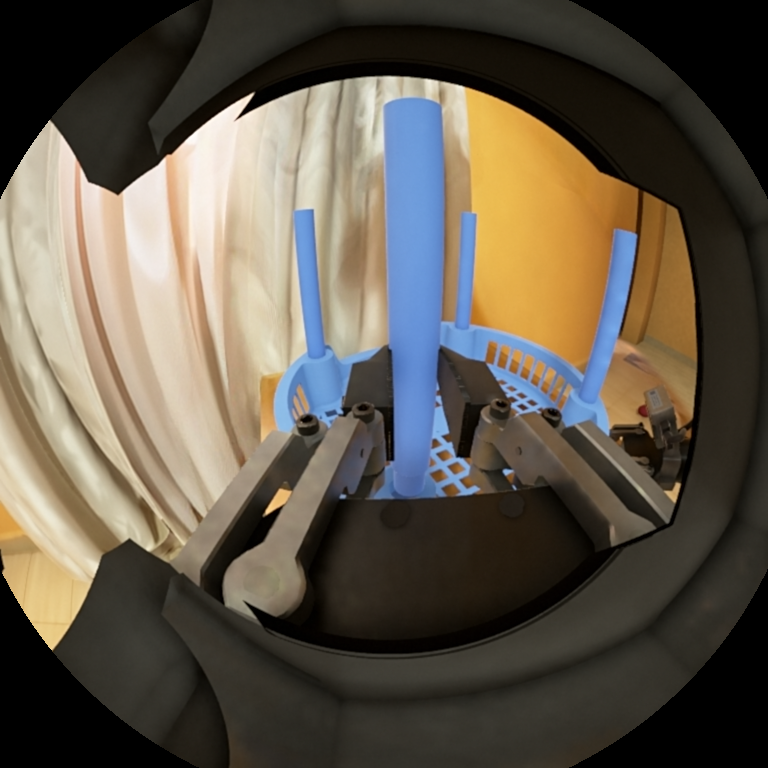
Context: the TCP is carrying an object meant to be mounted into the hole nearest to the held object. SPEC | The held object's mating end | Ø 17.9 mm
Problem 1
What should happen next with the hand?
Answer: Shift the object 2.9 mm left and 1.9 mm away from the camera. Then push it straight in.
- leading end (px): (409,485)
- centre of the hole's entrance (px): (404,488)
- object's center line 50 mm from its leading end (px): (412,419)
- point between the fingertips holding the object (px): (412,349)
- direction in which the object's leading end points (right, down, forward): [0.03, 0.86, 0.51]
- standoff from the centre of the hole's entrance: 5.0 mm
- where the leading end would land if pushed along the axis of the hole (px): (408,490)
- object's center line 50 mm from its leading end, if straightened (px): (413,419)
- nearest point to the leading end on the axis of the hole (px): (404,482)
